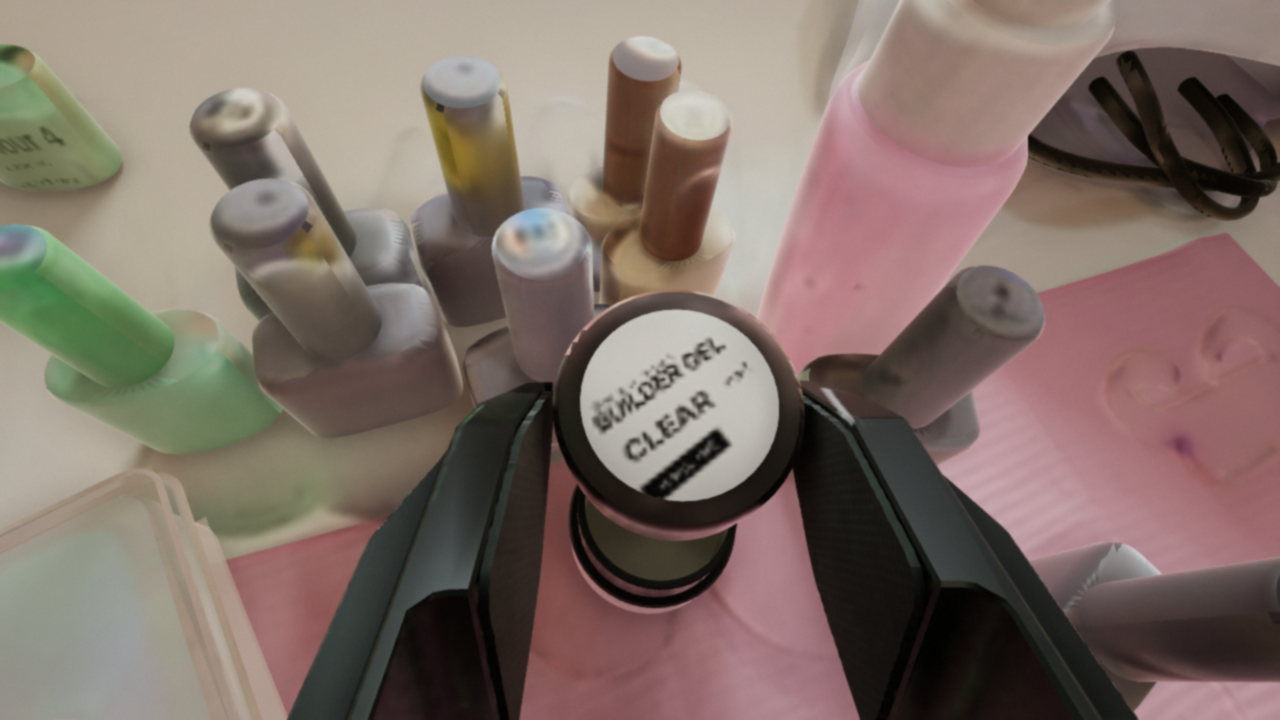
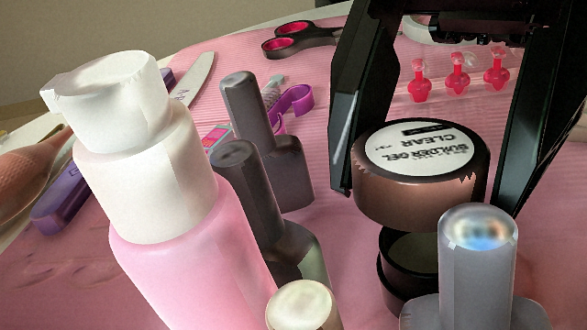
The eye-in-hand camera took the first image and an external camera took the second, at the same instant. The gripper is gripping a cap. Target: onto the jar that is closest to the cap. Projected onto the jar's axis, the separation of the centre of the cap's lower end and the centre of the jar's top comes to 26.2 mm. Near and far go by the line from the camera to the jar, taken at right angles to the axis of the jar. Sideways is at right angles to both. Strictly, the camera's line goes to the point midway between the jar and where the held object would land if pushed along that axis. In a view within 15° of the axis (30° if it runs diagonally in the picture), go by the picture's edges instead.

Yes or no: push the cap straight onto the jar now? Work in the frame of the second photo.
No. Tilt the cap's tail end 5 degrees left and 5 degrees toward the camera, pivoting on its lower end. Shift the cap 2.1 mm right and 6.2 mm away from the camera. Then push it straight on.
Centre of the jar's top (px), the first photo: (658,503)
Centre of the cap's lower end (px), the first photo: (672,426)
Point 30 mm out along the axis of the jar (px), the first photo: (679,457)
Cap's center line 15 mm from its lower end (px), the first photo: (680,401)
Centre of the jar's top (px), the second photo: (427,238)
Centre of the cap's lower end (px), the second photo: (416,191)
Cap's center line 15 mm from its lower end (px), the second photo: (417,147)
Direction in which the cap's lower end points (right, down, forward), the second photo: [0.12, 0.84, 0.53]
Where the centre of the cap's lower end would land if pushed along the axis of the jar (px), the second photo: (422,252)
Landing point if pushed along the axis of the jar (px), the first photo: (656,471)
